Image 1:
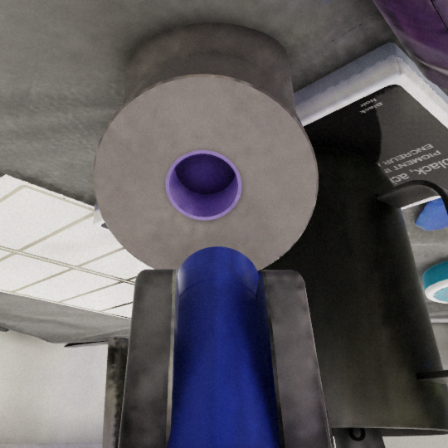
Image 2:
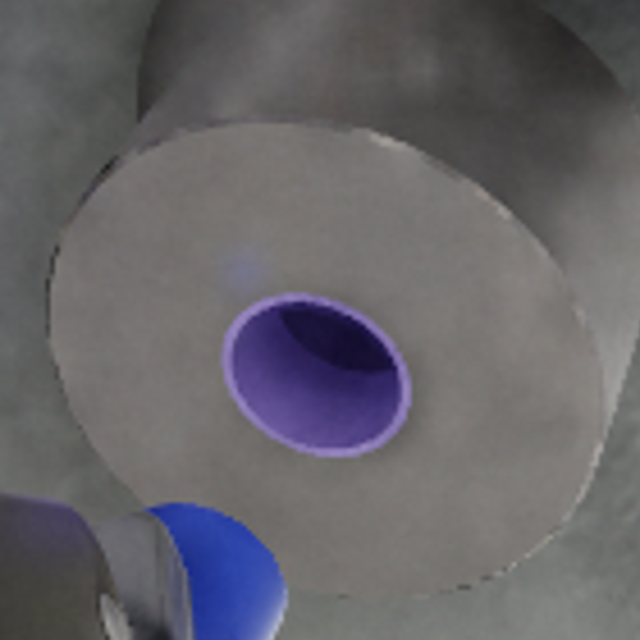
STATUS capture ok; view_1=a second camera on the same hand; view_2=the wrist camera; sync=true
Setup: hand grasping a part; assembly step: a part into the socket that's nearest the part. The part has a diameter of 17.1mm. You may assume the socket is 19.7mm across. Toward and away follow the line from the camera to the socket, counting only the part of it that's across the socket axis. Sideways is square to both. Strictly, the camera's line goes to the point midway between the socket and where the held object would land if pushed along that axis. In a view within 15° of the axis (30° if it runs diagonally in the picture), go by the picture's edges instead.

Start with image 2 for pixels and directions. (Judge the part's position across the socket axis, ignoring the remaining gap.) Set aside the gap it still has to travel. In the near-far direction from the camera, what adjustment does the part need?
Move it farther from the camera.

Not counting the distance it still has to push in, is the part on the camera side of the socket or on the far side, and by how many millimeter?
On the camera side, 5.9 mm.
